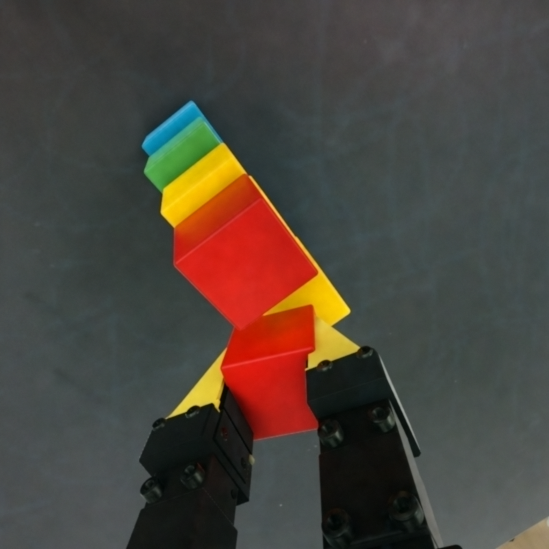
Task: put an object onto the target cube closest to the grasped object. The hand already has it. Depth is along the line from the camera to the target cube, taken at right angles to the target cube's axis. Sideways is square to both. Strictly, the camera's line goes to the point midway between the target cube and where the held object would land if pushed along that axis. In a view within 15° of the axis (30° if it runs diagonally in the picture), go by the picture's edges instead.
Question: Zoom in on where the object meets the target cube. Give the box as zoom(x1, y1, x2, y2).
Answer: zoom(140, 250, 390, 500)
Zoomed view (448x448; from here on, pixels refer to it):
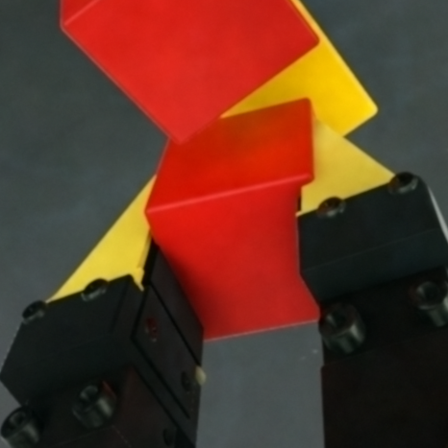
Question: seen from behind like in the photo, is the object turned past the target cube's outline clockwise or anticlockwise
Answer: clockwise
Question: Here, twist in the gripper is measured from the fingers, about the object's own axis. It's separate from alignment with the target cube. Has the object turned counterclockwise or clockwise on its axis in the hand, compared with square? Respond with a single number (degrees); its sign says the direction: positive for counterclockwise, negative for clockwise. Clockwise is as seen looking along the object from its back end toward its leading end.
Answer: -8
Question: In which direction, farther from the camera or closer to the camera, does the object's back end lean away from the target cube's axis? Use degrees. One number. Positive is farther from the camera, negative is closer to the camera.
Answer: -12
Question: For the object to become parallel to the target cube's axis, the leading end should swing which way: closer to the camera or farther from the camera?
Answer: closer
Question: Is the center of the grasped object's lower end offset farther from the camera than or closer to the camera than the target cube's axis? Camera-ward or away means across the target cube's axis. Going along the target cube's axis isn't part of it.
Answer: farther
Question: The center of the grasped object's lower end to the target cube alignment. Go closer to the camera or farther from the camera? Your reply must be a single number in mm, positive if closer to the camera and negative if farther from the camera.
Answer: 3
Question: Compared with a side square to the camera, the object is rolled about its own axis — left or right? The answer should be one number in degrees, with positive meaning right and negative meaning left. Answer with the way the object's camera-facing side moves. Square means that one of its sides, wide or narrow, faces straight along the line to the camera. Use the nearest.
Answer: -22
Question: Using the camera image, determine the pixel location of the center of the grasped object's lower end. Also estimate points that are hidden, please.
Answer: (260,172)
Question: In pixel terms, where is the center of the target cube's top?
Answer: (294,109)
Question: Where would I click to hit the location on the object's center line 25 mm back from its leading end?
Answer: (252,247)
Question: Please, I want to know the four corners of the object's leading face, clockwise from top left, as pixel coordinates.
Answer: (170,127), (310,93), (346,215), (215,243)
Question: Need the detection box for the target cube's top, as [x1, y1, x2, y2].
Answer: [201, 22, 380, 186]
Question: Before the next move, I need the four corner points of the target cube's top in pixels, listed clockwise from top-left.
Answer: (201,105), (316,22), (380,112), (275,186)
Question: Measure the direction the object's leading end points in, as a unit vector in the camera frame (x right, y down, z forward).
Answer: [0.08, -0.36, 0.93]
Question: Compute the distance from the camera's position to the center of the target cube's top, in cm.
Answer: 15.6 cm
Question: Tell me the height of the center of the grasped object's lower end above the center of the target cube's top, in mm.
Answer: 11 mm
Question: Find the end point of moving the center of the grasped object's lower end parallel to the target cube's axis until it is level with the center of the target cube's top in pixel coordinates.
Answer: (248,143)
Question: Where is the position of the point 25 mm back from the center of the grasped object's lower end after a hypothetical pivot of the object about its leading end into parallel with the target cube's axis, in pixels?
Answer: (293,255)
